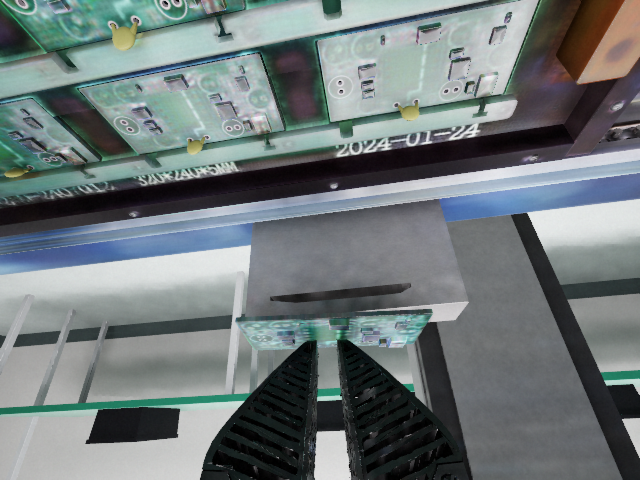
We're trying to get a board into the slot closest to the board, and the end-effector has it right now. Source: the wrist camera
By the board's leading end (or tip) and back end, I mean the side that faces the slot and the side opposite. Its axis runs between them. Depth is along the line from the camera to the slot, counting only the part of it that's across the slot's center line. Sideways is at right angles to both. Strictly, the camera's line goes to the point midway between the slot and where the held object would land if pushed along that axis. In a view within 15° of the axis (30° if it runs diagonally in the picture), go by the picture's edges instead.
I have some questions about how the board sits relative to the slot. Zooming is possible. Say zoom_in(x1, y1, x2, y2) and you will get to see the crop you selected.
zoom_in(180, 180, 480, 480)
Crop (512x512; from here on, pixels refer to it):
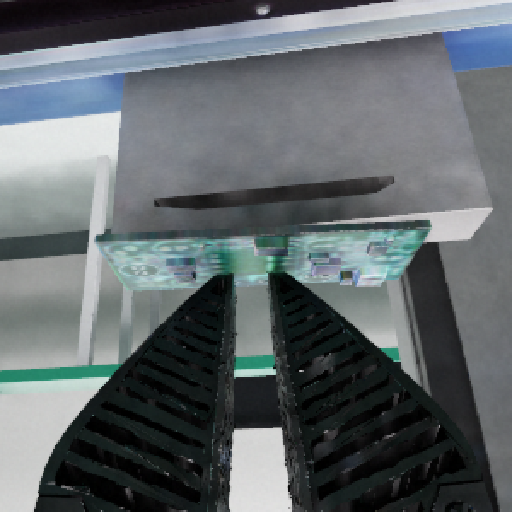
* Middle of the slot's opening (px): (270, 195)
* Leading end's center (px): (262, 285)
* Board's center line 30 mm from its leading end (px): (262, 238)
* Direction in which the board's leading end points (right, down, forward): [0.04, 0.59, 0.81]
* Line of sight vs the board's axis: 17°
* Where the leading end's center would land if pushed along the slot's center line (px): (266, 290)
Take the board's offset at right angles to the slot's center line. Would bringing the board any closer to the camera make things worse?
Yes
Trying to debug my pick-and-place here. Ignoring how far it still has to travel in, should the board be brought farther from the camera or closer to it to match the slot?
Farther
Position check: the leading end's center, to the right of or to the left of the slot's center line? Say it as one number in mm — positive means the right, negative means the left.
-12
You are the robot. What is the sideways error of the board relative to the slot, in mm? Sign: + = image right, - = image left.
-12 mm
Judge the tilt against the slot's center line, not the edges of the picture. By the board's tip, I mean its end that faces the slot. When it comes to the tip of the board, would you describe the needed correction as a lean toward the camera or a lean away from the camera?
Away
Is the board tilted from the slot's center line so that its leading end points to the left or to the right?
Left
